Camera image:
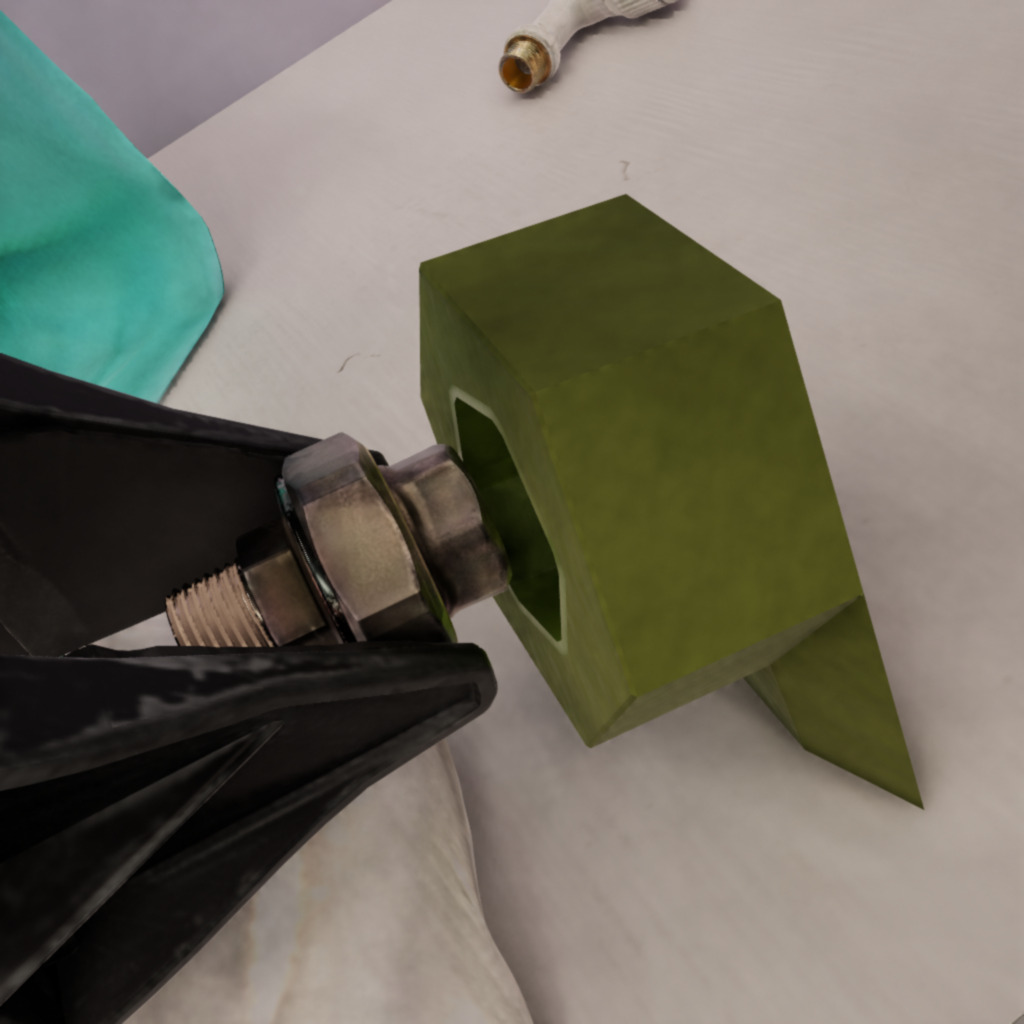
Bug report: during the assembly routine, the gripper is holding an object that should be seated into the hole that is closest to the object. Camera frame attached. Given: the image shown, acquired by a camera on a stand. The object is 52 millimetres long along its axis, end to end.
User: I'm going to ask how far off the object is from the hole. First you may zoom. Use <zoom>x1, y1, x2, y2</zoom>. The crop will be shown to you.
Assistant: <zoom>130, 230, 740, 840</zoom>
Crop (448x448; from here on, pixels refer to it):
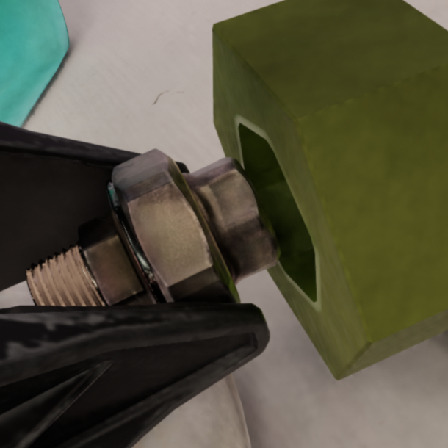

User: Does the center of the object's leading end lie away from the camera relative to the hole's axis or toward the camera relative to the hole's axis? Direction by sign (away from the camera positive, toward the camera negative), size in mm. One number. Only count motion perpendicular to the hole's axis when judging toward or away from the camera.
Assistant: -2.9

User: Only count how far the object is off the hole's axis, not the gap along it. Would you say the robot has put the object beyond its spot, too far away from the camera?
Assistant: No

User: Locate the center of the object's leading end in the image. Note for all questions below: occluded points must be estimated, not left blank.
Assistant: [256, 206]

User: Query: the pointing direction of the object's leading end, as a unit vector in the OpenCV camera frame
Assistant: [0.89, -0.43, 0.13]

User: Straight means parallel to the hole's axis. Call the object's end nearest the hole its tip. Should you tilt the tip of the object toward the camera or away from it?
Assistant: away

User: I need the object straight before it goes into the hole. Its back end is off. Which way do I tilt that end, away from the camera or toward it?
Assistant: Toward the camera.

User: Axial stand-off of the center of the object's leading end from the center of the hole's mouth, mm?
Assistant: 4.4 mm

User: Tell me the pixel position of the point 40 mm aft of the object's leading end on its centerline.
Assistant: [94, 283]

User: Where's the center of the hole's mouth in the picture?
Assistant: [276, 212]

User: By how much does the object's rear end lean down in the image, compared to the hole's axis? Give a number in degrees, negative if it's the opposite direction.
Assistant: 3.7

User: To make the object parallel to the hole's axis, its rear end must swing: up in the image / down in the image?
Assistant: up

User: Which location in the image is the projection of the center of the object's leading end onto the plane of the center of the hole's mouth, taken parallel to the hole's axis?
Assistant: [274, 199]

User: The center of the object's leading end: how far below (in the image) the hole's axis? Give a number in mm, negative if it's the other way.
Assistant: -2.8

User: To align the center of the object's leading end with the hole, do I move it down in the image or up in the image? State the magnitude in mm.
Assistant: down, 2.8 mm

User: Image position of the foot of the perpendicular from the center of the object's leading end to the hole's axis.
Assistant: [259, 219]
